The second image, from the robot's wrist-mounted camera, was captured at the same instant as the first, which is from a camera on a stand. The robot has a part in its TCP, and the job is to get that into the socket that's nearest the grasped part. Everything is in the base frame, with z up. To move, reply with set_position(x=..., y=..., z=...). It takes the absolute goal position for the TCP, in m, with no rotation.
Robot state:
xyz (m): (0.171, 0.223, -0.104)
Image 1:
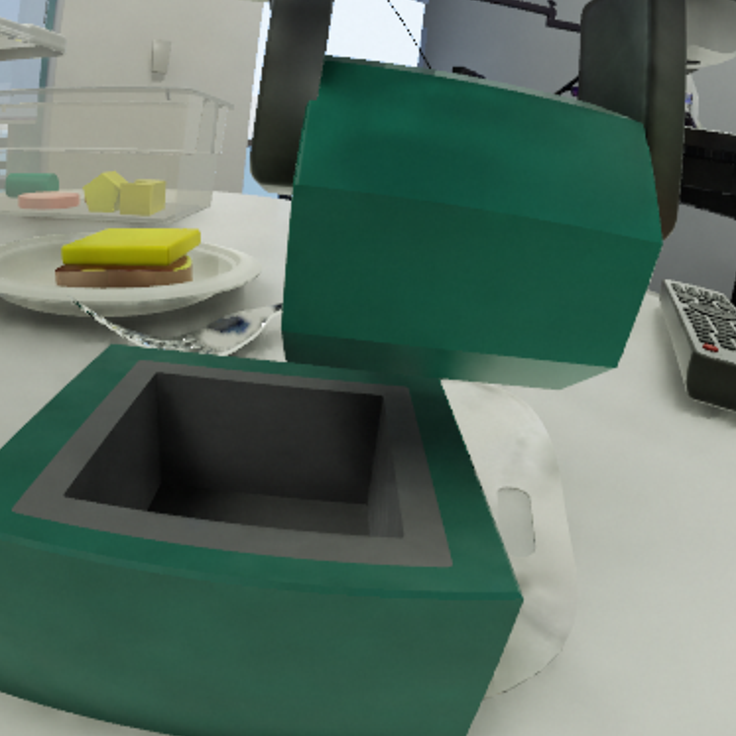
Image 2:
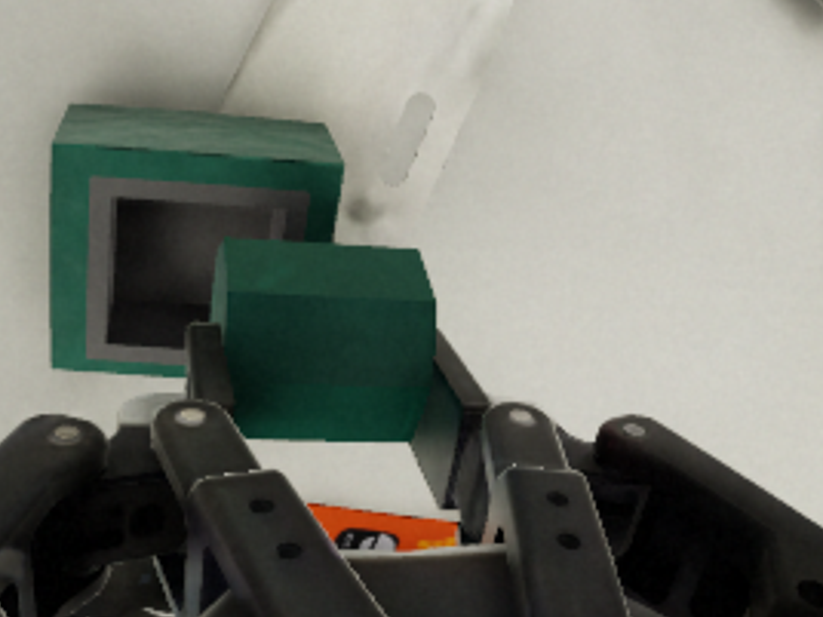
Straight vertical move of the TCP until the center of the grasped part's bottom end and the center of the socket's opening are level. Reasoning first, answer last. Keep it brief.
Now at (0.171, 0.223, -0.104)
Move by (0.000, 0.000, -0.014)
x: 0.171 + 0.000 = 0.171
y: 0.223 + 0.000 = 0.223
z: -0.104 - 0.014 = -0.118
Answer: set_position(x=0.171, y=0.223, z=-0.118)
